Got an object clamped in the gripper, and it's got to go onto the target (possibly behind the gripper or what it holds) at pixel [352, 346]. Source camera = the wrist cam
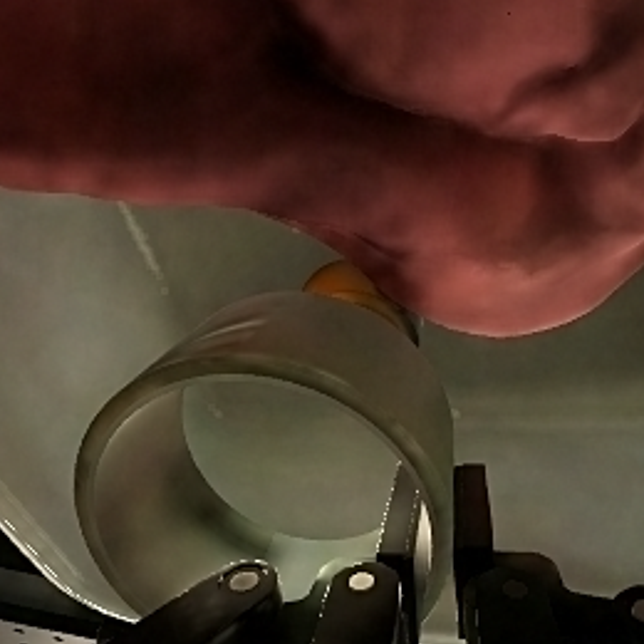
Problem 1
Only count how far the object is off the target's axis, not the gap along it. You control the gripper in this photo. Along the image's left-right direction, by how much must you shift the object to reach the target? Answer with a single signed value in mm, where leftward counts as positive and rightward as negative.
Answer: -5.2 mm
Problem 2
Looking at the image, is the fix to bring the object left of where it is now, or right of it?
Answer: The fix is to bring it right.
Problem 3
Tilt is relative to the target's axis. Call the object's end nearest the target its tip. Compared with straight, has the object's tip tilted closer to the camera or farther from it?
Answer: Farther from the camera.
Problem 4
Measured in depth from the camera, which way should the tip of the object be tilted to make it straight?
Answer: Toward the camera
